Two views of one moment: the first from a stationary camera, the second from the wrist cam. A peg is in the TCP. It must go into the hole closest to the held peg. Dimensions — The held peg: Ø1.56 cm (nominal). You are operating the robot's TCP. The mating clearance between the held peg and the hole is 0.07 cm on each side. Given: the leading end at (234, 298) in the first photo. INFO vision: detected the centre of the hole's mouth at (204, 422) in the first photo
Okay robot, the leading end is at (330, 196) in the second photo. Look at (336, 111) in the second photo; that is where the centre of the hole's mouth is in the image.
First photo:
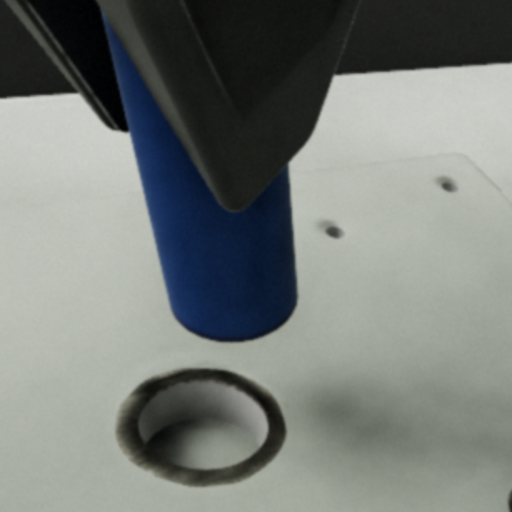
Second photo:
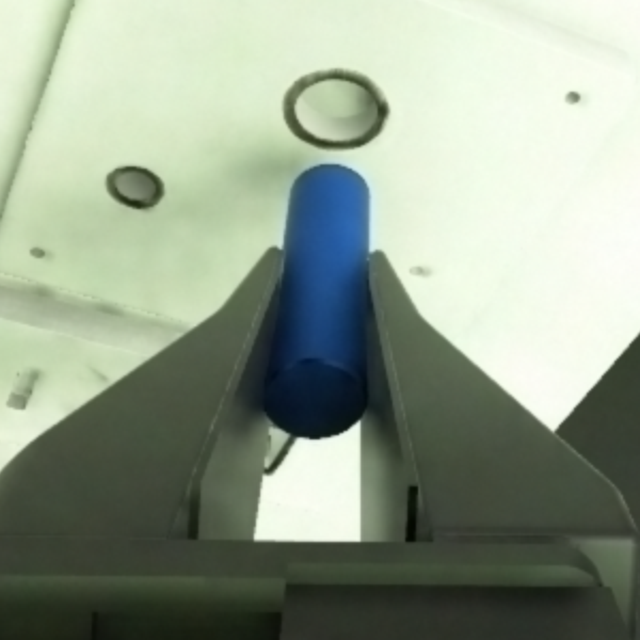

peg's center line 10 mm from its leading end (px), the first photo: (225, 235)
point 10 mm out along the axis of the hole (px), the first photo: (205, 368)
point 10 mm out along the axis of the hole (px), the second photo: (333, 145)
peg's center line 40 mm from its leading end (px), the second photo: (318, 354)
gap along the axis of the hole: 19 mm
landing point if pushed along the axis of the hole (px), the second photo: (335, 129)
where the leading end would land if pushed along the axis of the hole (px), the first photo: (230, 406)
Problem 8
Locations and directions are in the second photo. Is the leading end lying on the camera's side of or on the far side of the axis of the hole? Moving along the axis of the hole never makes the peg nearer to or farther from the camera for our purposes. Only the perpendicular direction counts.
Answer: far side
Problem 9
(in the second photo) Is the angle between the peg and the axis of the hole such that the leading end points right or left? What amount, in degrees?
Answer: 0°
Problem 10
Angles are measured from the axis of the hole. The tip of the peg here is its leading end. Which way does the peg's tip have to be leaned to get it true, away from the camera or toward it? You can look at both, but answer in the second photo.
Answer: Toward
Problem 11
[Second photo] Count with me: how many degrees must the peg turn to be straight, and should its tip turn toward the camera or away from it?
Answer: 10 degrees, toward the camera.
